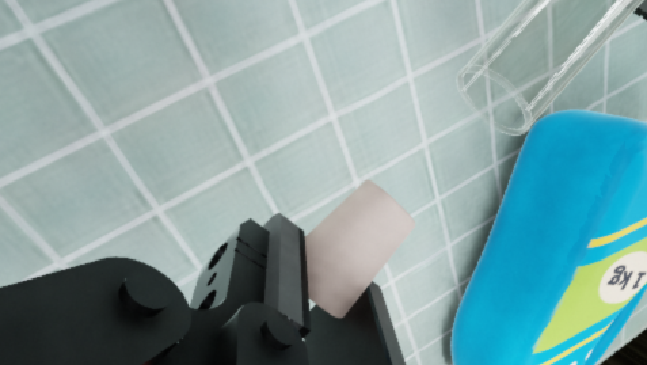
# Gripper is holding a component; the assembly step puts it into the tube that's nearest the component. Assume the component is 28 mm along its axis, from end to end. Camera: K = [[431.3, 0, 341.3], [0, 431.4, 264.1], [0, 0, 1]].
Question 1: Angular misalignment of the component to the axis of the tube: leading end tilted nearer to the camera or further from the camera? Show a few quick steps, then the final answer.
If it were straight, the component would be seen about 82° from end-on
It's seen about 84° from end-on
Its rear end leans 84 - 82 = 2° further from the camera, so its leading end points nearer to the camera
So: nearer

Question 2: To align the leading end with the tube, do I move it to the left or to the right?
right

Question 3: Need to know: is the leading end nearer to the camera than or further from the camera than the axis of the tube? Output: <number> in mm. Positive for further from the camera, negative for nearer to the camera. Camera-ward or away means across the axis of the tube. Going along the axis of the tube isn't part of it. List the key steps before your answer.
Leading end at (391, 201), tube at (490, 103)
Gap along the axis ≈ 29.2 mm
Pushed straight in, it lands at (479, 103)
Its miss has a component of 7.7 px further from the camera
Scale that way ≈ 2.05 px/mm
Offset = 7.7 / 2.05 = 3.8 mm
So: 3.8
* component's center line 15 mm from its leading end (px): (347, 250)
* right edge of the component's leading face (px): (417, 224)
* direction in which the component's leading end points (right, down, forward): [0.68, -0.73, -0.08]
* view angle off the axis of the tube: 66°
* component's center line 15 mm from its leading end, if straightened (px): (348, 250)
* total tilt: 2°
